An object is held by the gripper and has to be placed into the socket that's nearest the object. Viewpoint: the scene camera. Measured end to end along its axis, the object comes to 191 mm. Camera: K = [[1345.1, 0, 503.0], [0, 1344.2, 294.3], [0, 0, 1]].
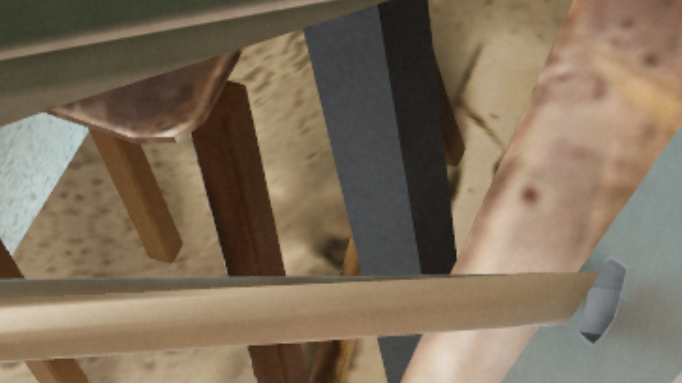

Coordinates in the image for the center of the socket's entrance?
(601, 301)
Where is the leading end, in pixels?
(581, 299)
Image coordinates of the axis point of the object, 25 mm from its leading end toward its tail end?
(374, 306)
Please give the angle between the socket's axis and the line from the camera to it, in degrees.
70
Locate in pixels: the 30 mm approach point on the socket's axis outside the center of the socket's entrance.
(355, 266)
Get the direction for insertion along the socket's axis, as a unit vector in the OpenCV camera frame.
[0.95, 0.13, 0.27]
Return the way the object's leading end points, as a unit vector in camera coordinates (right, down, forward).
[0.95, -0.03, 0.31]
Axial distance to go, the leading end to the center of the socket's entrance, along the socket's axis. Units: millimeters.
3.2 mm
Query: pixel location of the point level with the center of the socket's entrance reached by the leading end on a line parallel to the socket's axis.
(607, 302)
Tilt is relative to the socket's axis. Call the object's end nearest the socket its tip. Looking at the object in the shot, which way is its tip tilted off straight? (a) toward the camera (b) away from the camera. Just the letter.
b
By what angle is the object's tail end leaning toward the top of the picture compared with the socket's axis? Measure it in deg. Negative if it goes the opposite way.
-9
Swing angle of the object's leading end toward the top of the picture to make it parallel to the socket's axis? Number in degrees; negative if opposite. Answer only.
-9
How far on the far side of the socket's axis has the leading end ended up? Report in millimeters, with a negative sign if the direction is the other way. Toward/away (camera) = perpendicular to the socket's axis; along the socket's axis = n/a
-1.9
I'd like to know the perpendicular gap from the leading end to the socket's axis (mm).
1.9
